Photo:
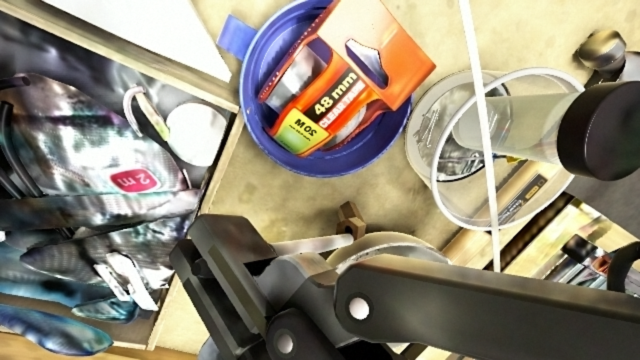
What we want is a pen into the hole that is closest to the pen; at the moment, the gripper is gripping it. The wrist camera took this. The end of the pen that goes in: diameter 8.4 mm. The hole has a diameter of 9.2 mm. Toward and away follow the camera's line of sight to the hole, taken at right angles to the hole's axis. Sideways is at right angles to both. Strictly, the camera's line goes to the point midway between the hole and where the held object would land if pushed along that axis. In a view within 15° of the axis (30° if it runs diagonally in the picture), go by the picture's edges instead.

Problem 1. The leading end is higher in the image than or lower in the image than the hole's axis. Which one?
lower
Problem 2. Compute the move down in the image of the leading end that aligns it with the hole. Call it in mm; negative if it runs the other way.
-6
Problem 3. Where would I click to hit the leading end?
(348,239)
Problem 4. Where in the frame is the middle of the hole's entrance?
(346,231)
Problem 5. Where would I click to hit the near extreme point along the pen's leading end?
(353,237)
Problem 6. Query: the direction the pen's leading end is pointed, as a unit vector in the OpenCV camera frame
[0.38, 0.14, 0.91]
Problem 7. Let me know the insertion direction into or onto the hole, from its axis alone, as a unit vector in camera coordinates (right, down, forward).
[0.37, 0.08, 0.93]
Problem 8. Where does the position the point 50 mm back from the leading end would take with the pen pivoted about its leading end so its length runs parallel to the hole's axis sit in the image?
(325,249)
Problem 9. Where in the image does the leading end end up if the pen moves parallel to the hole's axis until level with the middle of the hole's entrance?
(348,239)
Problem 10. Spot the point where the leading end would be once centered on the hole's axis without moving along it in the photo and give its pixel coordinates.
(346,231)
